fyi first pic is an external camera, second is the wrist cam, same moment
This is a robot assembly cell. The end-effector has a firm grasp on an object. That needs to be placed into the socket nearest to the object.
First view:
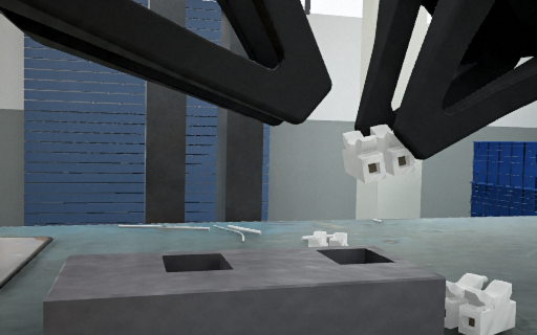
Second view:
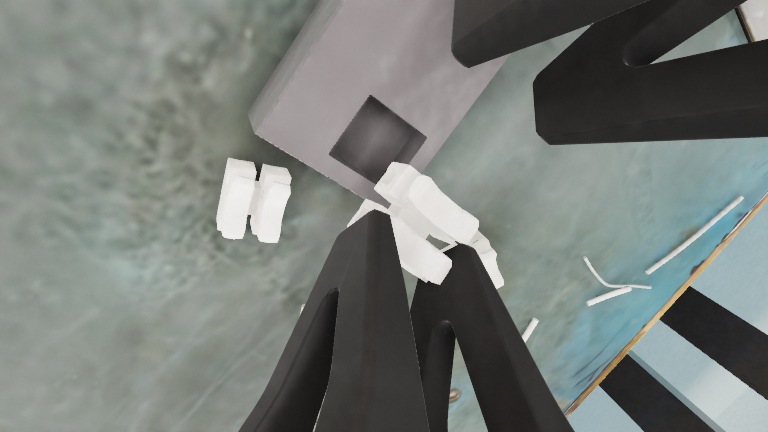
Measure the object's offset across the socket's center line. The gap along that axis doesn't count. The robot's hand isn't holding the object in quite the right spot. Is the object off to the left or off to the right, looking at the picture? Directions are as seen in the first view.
It's off to the right.

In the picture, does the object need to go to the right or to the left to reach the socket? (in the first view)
It needs to go to the left.

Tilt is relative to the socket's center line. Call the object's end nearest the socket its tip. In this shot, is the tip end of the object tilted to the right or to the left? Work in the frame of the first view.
It's tilted to the right.

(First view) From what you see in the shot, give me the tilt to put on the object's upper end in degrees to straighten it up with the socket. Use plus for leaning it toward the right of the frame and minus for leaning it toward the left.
11°

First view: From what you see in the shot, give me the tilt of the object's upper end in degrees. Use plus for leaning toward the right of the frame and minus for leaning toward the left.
-11°

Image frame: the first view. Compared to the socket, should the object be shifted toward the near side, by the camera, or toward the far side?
Toward the near side, 5 mm.

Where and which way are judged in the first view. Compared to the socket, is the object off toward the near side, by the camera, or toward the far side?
Toward the far side, 5 mm.

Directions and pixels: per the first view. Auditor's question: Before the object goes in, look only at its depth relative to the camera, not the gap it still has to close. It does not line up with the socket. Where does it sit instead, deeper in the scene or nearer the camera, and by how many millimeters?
Deeper in the scene, 5 mm

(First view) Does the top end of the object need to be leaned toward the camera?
No

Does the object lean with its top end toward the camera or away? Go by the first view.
toward

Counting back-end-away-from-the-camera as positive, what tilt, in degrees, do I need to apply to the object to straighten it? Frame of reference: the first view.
11 degrees
